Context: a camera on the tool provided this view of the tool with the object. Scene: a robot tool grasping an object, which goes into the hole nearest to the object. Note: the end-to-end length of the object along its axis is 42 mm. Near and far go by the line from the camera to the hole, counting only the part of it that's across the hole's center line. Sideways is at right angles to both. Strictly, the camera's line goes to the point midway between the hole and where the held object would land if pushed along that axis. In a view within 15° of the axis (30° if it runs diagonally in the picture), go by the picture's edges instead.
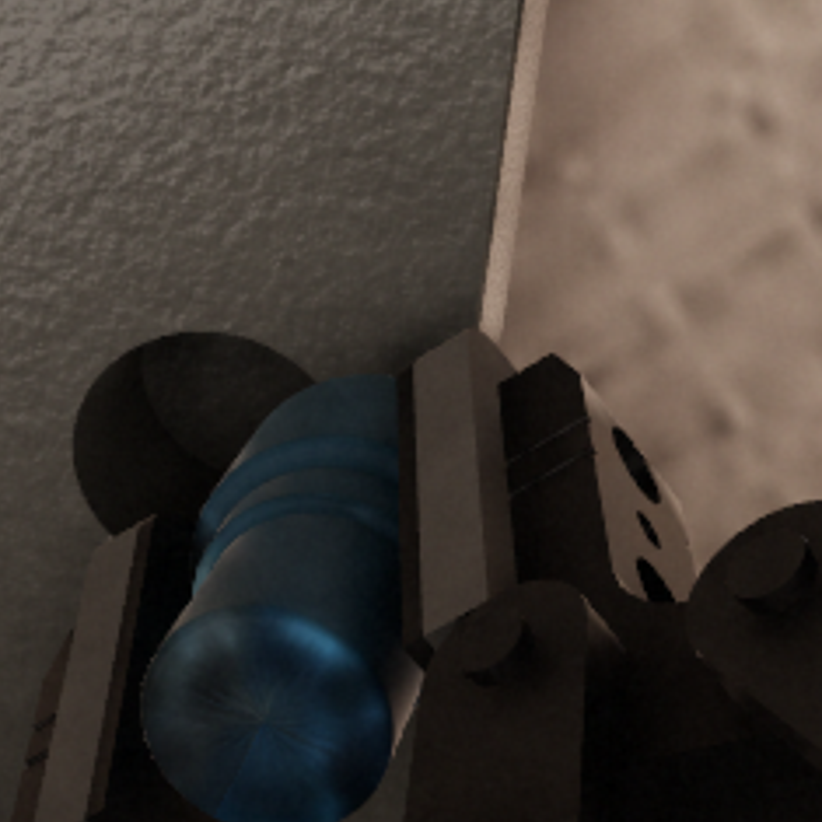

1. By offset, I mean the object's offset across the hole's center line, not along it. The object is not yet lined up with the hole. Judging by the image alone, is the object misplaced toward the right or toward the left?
Toward the right
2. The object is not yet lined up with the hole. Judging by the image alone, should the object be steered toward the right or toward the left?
Toward the left
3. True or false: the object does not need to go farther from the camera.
False
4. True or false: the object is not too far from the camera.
True
